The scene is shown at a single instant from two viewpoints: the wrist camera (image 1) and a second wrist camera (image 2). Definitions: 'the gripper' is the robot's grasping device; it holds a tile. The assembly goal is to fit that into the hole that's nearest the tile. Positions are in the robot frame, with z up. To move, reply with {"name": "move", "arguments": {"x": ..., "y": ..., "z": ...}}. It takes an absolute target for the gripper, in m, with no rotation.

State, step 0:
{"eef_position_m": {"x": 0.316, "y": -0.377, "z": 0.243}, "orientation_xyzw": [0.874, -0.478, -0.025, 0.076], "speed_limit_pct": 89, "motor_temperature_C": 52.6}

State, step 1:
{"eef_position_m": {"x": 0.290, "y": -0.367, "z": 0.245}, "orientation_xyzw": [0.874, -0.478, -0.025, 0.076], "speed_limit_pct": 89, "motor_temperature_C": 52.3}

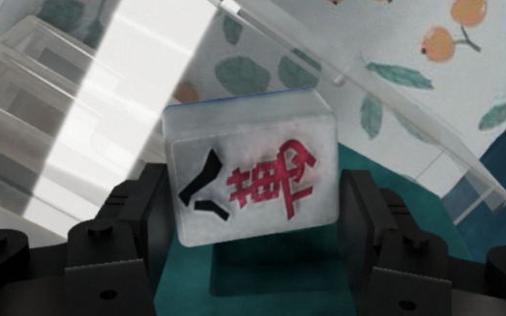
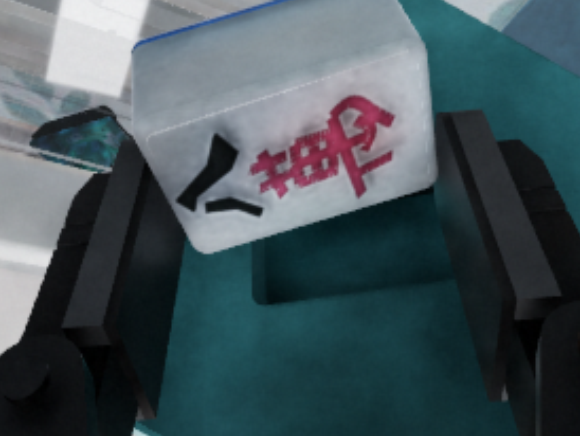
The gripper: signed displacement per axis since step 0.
{"x": -0.026, "y": 0.010, "z": 0.002}
